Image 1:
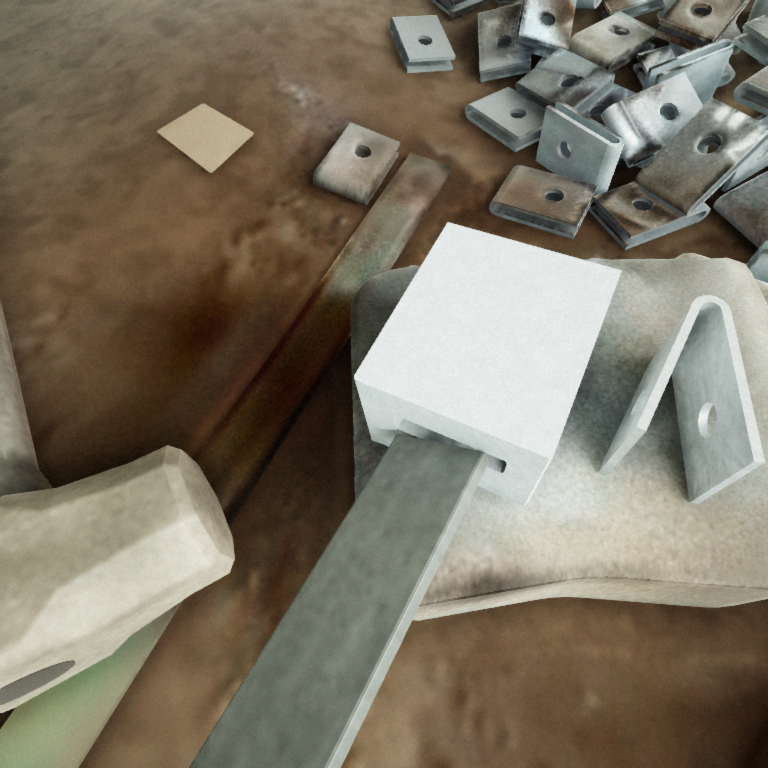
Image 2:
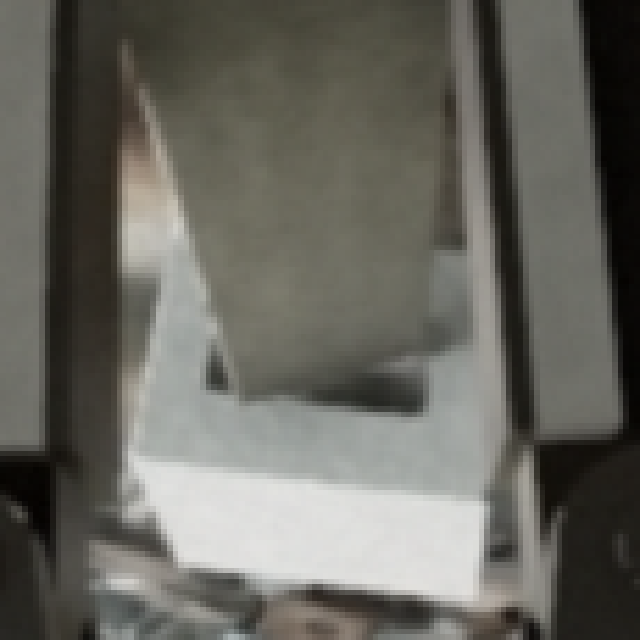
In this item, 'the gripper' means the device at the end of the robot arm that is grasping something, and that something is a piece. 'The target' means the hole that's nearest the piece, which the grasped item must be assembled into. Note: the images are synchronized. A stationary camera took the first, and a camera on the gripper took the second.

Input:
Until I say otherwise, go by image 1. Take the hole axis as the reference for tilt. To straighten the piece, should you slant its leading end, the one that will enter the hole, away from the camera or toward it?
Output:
toward
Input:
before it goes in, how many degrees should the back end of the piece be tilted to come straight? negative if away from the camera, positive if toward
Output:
-6°
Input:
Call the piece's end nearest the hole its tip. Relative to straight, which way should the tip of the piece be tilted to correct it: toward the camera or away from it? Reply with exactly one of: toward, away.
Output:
toward
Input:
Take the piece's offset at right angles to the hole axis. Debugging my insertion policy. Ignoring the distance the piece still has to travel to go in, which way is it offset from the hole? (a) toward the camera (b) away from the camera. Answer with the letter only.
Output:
b
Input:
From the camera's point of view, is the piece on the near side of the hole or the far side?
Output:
The far side.
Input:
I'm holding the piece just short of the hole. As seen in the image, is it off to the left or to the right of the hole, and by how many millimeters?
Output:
To the left, 1 mm
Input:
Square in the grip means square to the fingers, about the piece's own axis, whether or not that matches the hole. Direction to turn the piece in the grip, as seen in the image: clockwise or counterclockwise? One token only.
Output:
clockwise
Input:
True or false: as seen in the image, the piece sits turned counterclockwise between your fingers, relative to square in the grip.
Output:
True
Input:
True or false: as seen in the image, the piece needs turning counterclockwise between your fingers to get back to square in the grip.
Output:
False
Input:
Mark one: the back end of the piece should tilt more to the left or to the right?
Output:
right
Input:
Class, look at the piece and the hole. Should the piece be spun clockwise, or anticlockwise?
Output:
clockwise
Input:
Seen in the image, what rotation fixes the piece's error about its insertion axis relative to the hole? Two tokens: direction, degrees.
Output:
clockwise 24
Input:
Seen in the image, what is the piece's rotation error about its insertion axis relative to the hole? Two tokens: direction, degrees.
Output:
anticlockwise 24
